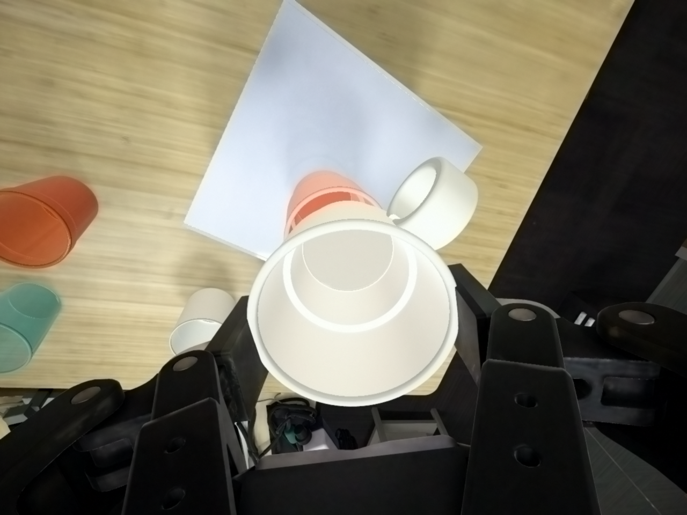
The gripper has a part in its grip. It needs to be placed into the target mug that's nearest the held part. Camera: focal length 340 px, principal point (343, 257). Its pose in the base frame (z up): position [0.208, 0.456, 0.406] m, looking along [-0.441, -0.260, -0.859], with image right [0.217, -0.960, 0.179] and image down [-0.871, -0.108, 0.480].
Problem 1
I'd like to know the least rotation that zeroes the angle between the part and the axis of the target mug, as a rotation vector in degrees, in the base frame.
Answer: [11, -6, 0]
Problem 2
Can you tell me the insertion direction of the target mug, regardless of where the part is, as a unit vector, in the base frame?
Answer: [0.00, 0.00, -1.00]
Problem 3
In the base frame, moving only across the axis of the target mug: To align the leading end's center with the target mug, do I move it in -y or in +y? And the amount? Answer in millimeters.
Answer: -y, 4.0 mm
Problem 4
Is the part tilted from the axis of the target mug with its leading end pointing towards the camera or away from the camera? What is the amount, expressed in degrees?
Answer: Away, 11°
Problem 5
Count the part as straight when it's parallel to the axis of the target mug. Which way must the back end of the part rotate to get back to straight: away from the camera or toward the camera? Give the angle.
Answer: Away from the camera, 11°
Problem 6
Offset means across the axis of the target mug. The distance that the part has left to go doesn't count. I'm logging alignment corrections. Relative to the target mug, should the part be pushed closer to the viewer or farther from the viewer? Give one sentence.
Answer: It should be pushed farther from the viewer.
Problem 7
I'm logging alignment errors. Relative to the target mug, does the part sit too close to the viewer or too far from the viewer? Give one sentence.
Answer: It sits too close to the viewer.
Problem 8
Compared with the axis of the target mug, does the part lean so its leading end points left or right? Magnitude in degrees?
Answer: Right, 6°
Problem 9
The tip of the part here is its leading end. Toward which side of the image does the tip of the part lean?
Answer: Right
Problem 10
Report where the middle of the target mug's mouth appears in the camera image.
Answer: (337, 239)
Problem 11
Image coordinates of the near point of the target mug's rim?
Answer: (320, 195)
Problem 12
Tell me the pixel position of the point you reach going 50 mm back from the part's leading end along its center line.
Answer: (352, 298)
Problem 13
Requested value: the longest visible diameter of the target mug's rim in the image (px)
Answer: 97 px
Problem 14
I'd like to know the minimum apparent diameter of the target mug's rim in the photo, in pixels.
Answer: 86 px
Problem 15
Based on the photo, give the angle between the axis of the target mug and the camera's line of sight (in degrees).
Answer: 28°
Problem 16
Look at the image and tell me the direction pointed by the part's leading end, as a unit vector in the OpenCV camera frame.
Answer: [-0.02, -0.36, 0.93]
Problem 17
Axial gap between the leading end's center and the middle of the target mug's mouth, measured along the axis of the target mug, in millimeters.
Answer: 37.1 mm
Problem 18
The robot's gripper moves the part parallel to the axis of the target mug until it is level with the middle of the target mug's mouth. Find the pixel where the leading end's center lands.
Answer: (335, 219)
